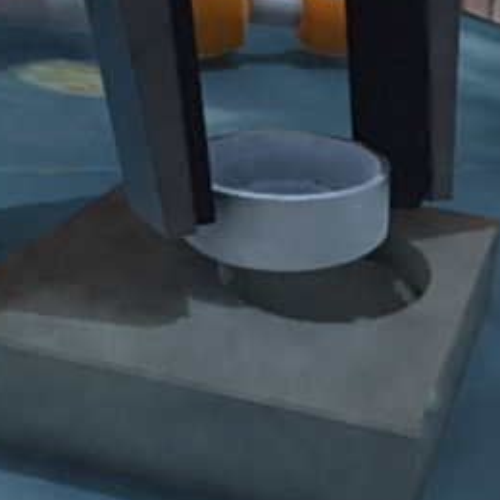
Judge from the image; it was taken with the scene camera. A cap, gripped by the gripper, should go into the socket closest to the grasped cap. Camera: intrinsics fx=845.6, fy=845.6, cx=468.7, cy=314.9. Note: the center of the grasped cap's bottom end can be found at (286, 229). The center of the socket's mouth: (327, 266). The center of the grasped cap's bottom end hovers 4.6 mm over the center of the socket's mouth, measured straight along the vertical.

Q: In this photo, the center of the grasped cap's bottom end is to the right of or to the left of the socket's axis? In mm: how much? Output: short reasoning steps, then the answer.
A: Bottom at (286, 229), socket at (327, 266)
Gap along the axis ≈ 4.6 mm
Pushed straight in, it lands at (285, 253)
Its miss has a component of 41.6 px left
Scale that way ≈ 5.93 px/mm
Offset = 41.6 / 5.93 = 7.0 mm
=> 7.0 mm left
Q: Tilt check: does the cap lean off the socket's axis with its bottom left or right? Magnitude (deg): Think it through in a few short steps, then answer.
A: Bottom at (286, 229)
10 mm back along its center line: (285, 173)
If it were straight, that would be at (286, 174)
The difference has a component of 1.2 px left
At about 6.24 px/mm, that's 1.2 / 6.24 = 0.2 mm
Its top leans asin(0.2 / 10) = 1° that way, so its bottom points right
=> 1 degree right
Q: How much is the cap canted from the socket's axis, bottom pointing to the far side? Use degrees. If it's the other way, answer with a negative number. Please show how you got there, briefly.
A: If it were straight, the cap would be seen about 63° from end-on
It's seen about 67° from end-on
Its top leans 67 - 63 = 4° to the far side, so its bottom points to the near side
=> -4
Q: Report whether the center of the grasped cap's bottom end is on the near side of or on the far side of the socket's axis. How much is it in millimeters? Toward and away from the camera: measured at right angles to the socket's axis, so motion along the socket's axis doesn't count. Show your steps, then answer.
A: Bottom at (286, 229), socket at (327, 266)
Gap along the axis ≈ 4.6 mm
Pushed straight in, it lands at (285, 253)
Its miss has a component of 11.7 px to the far side
Scale that way ≈ 2.8 px/mm
Offset = 11.7 / 2.8 = 4.2 mm
=> 4.2 mm to the far side
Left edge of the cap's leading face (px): (181, 226)
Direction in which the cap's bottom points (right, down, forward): [-0.09, 0.88, 0.47]
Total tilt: 4 degrees
